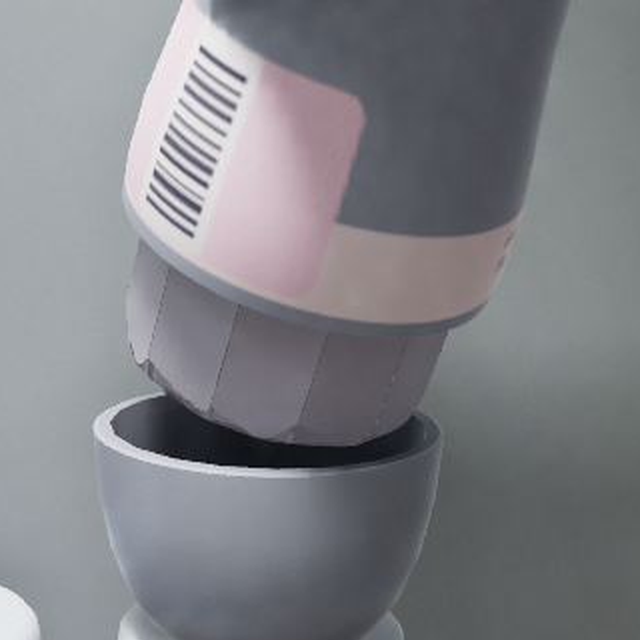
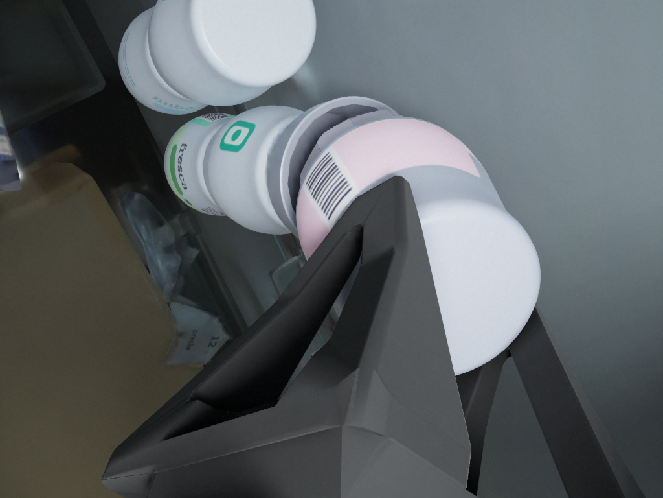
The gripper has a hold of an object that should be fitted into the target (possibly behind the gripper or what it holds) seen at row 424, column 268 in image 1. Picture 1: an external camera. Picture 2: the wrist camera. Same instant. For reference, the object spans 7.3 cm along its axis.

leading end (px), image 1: [271, 354]
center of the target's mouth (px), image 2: [356, 179]
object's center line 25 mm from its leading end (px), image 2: [392, 213]
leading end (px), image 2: [372, 181]
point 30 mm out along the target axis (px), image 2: [404, 183]
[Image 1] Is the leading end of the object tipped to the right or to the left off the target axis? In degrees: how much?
13.3° left
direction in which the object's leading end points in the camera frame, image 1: [-0.24, 0.77, 0.58]
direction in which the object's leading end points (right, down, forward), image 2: [-0.17, -0.45, 0.87]
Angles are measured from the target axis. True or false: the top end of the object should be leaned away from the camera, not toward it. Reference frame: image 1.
True
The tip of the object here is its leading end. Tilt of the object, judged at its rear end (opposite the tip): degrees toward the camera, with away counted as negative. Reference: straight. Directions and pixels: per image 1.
19.6°
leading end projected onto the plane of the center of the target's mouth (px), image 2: [356, 179]
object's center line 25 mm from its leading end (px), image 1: [316, 208]
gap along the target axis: 11 mm
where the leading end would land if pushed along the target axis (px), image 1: [270, 424]
